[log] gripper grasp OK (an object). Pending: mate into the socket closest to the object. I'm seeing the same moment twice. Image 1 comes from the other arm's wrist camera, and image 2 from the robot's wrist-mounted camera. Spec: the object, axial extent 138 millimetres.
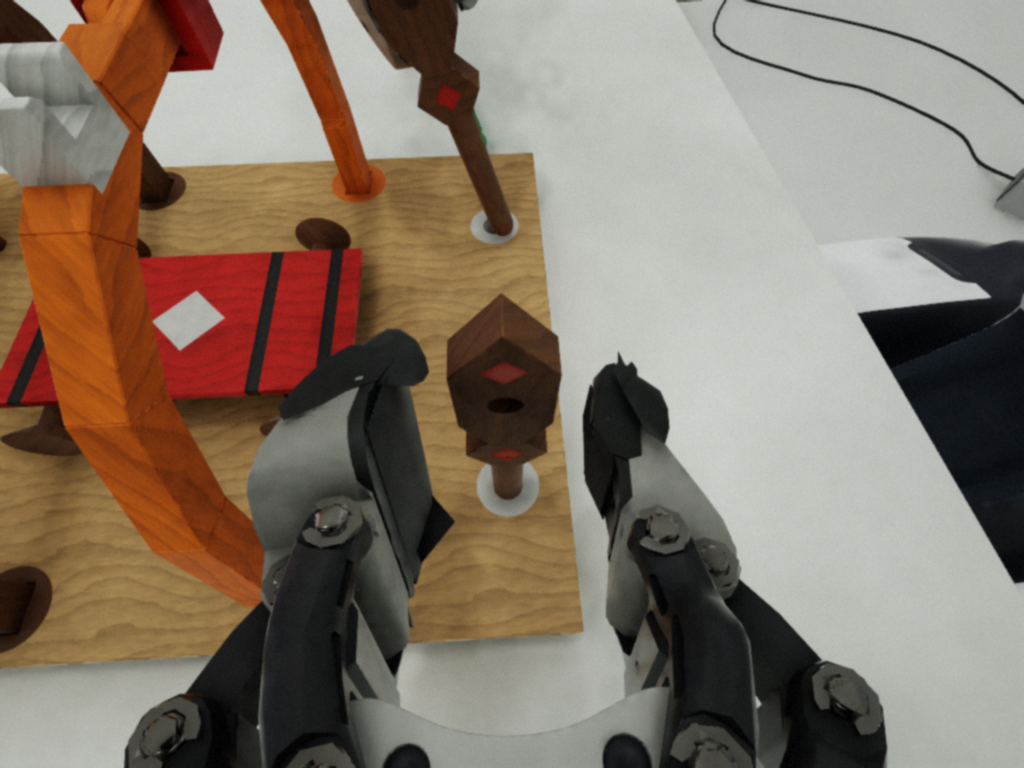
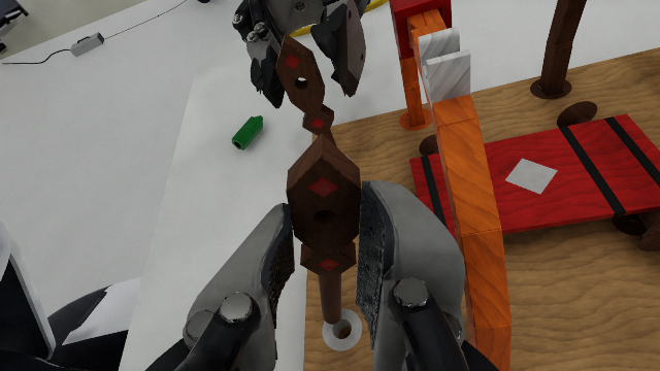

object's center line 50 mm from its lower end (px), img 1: (470, 144)
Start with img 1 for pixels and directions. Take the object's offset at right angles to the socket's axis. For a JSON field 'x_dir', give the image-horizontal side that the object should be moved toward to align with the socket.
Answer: left
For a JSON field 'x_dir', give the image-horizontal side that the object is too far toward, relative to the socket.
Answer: right
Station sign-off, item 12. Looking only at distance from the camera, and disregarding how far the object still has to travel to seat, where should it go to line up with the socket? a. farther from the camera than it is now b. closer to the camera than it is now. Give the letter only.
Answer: a
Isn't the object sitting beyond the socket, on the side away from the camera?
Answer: No
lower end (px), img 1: (504, 229)
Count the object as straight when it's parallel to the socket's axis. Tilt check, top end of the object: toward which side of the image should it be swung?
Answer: Right
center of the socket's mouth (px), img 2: (341, 329)
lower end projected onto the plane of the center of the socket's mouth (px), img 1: (504, 234)
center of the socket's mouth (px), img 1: (494, 225)
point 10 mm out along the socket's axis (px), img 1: (493, 210)
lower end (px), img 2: (332, 317)
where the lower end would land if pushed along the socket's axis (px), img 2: (333, 319)
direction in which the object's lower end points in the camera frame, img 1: [0.26, 0.43, 0.86]
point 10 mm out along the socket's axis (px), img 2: (337, 323)
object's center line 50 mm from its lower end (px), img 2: (329, 278)
